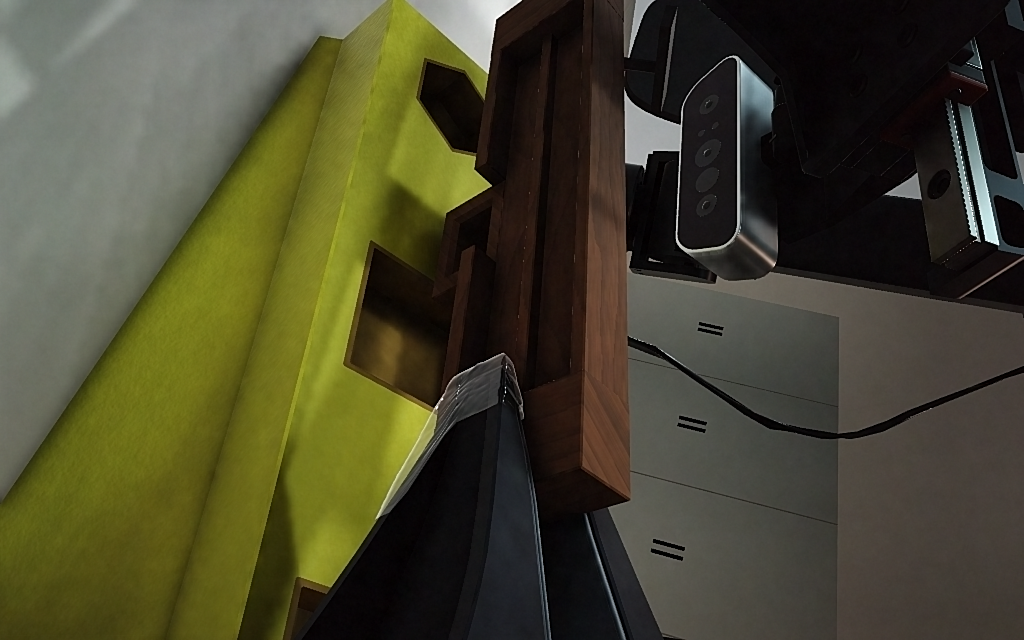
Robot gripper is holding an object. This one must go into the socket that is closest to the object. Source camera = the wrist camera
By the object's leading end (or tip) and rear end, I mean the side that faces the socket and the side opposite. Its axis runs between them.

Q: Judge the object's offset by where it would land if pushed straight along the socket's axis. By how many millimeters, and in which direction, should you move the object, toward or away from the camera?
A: 24 mm toward the camera
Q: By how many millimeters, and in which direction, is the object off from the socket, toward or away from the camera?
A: 24 mm away from the camera
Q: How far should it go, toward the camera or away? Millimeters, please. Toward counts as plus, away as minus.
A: +24 mm
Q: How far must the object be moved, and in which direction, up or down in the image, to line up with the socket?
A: 4 mm down
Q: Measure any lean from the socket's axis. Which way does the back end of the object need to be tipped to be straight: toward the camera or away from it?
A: The back end needs to be tipped toward the camera.
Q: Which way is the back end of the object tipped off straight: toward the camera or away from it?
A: The back end is tipped away from the camera.
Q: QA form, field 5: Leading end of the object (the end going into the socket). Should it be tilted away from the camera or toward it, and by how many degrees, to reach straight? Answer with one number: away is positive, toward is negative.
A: 3°
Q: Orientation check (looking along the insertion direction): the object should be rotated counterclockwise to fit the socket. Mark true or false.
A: True
